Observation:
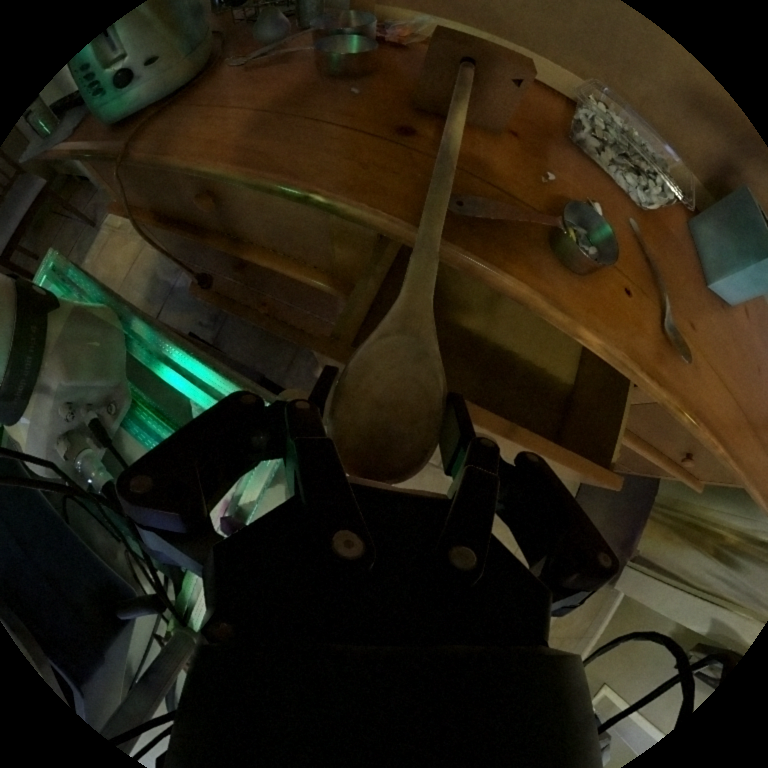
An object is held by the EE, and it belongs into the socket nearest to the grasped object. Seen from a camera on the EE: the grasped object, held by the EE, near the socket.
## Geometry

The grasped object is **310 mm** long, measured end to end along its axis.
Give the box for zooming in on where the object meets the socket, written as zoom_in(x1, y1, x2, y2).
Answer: zoom_in(420, 20, 520, 120)
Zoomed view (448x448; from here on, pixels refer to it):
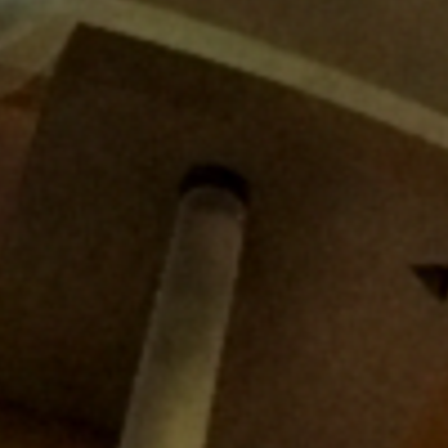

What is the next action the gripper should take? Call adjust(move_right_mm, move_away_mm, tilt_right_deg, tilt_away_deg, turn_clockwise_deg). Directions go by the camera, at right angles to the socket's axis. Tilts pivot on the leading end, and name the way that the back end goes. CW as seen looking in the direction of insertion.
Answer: adjust(-0.1, 3.0, 1, -8, 0)
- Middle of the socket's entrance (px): [214, 192]
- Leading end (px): [213, 204]
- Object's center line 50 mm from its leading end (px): [186, 333]
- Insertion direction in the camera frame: [0.22, -0.97, 0.13]
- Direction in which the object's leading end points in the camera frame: [0.23, -0.97, 0.00]

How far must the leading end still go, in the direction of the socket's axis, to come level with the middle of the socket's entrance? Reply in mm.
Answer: Can't tell exactly from this far: roughly 2 to 35 mm. A closer look would help.
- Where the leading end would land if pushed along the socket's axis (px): [217, 179]
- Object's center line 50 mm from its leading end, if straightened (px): [199, 304]
